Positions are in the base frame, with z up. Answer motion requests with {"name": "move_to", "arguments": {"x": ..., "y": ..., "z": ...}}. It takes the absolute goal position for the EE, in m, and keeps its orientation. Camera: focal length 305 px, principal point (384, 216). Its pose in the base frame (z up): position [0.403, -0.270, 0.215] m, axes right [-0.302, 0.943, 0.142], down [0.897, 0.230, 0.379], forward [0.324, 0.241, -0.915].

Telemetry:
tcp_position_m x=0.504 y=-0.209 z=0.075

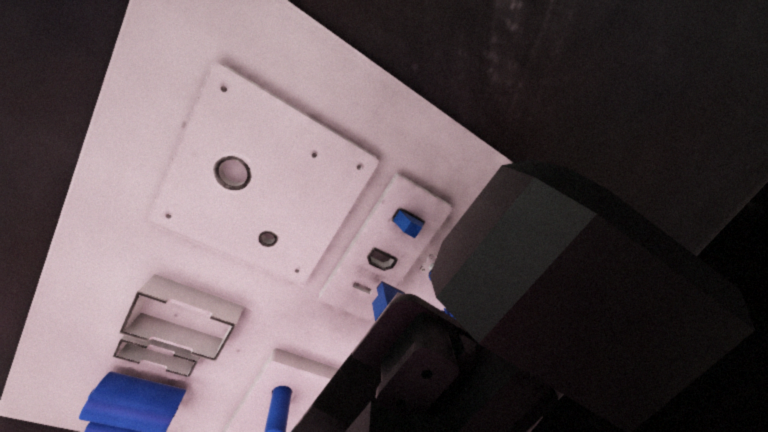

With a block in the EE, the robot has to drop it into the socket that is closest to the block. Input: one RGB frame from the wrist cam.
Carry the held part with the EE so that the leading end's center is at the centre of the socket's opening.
{"name": "move_to", "arguments": {"x": 0.509, "y": -0.206, "z": 0.028}}

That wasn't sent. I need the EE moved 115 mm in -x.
{"name": "move_to", "arguments": {"x": 0.389, "y": -0.209, "z": 0.075}}
